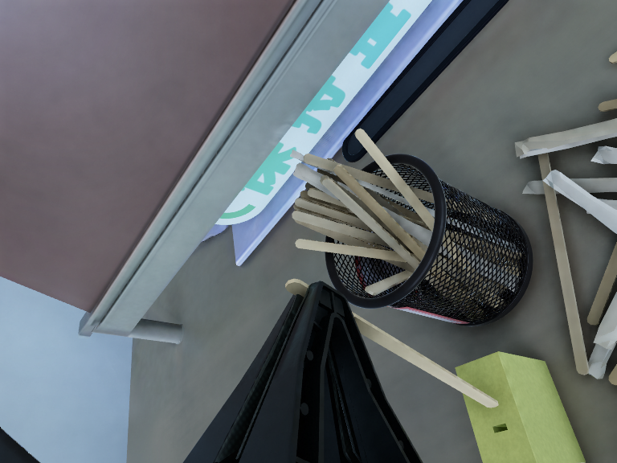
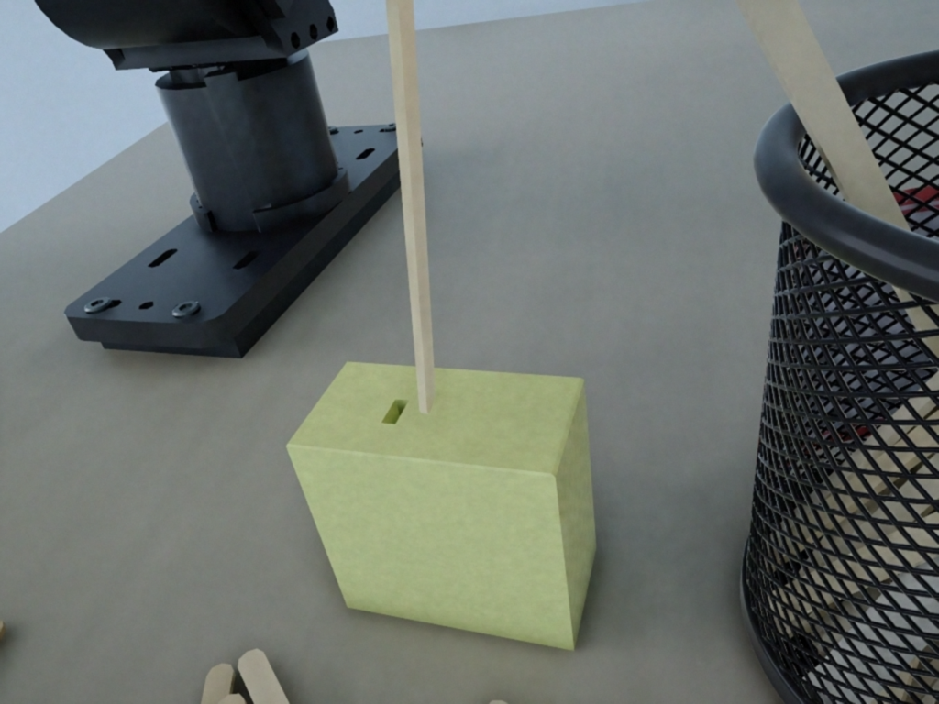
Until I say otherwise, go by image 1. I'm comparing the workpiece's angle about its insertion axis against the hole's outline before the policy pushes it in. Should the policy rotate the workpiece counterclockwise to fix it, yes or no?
No.
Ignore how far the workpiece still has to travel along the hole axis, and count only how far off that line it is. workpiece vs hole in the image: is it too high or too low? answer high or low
high
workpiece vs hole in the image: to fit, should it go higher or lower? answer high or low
low
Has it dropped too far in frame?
No
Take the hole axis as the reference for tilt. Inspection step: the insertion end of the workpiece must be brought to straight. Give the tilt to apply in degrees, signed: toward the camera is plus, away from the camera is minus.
5°
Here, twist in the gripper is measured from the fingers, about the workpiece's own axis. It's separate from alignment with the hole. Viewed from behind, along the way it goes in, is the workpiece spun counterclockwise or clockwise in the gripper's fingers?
counterclockwise
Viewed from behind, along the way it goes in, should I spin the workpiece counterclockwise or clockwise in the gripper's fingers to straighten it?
clockwise
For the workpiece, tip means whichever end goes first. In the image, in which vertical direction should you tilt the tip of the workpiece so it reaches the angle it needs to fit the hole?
Up
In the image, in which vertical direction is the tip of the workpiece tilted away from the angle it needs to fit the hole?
Down
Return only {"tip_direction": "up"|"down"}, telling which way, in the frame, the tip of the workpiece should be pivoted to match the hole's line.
{"tip_direction": "up"}
